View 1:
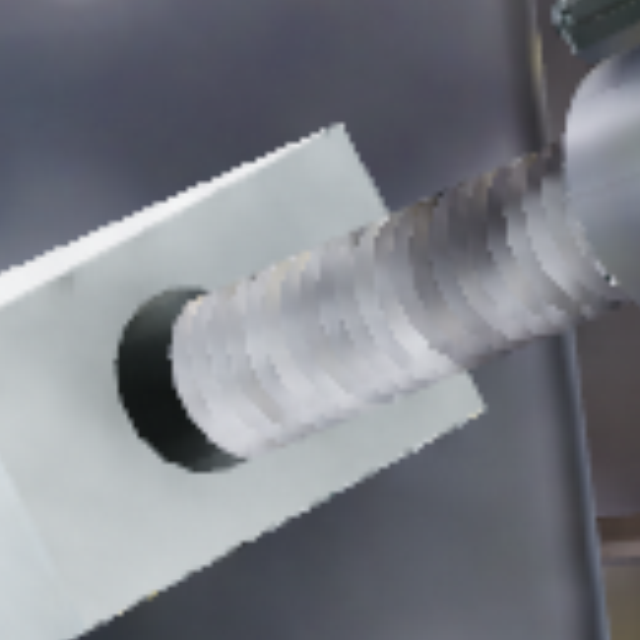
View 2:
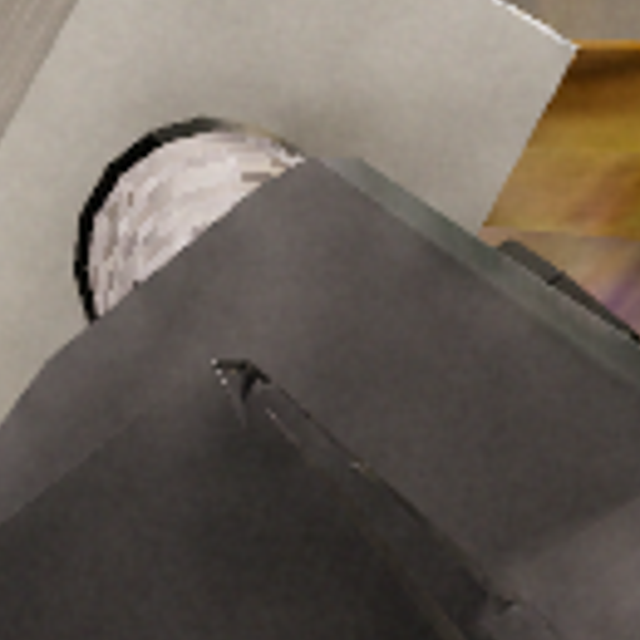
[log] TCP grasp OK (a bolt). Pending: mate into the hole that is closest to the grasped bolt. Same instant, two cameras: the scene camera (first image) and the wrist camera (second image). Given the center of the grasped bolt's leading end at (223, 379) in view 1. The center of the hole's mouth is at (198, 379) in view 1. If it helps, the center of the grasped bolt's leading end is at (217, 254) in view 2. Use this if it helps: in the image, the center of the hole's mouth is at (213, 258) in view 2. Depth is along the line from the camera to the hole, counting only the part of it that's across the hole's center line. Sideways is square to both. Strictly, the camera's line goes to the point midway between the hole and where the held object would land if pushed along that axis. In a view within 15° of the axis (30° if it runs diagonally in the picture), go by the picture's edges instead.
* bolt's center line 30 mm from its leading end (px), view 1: (594, 222)
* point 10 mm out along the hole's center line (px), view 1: (288, 342)
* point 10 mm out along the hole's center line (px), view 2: (281, 275)
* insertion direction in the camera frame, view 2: [-0.25, -0.09, 0.96]
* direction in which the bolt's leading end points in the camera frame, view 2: [-0.12, -0.29, 0.95]
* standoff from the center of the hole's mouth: 2 mm
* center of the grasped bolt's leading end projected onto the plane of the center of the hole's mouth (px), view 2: (202, 250)
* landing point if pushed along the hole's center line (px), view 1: (201, 388)

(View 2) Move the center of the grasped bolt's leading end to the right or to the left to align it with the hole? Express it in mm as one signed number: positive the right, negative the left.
0

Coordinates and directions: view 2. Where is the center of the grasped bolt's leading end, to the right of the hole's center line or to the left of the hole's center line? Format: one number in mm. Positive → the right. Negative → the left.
0

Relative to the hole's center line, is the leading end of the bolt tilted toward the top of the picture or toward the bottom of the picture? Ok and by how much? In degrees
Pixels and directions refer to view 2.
up, 12°
